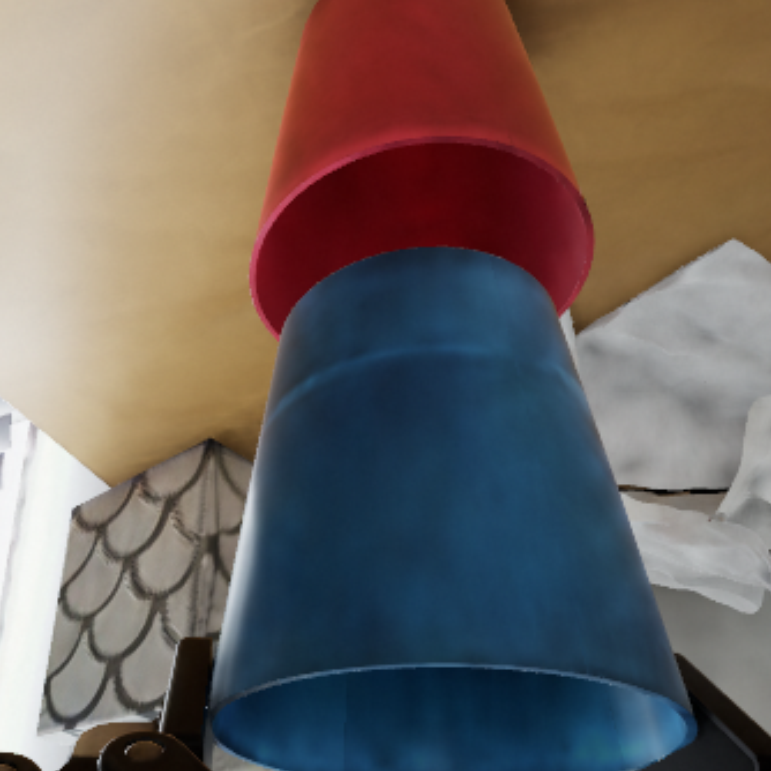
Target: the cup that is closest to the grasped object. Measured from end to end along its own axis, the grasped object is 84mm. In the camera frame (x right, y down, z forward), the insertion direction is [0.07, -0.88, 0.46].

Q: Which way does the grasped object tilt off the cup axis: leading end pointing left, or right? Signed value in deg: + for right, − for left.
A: 0.0
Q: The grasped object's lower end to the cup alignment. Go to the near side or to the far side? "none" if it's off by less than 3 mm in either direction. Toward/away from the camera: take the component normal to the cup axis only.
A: far side
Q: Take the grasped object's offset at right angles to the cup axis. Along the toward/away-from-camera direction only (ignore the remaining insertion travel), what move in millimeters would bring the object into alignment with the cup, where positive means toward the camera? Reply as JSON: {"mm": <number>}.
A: {"mm": -7.9}
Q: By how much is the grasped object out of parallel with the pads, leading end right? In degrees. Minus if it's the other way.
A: 1.2
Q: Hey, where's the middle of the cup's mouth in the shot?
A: (414, 279)
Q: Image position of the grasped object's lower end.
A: (413, 346)
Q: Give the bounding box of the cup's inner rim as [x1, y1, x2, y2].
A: [256, 142, 587, 378]
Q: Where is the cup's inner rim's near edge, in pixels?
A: (407, 144)
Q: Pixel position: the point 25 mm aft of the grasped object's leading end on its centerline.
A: (419, 445)
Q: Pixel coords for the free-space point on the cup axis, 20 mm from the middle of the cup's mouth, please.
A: (418, 347)
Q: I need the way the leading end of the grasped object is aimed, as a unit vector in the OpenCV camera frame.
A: [0.07, -0.88, 0.47]
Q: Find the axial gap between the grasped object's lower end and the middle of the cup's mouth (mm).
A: 26.0
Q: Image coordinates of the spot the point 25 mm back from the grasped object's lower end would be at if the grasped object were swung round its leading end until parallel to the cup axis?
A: (419, 446)
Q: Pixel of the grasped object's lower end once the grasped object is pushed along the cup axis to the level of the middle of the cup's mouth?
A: (408, 255)
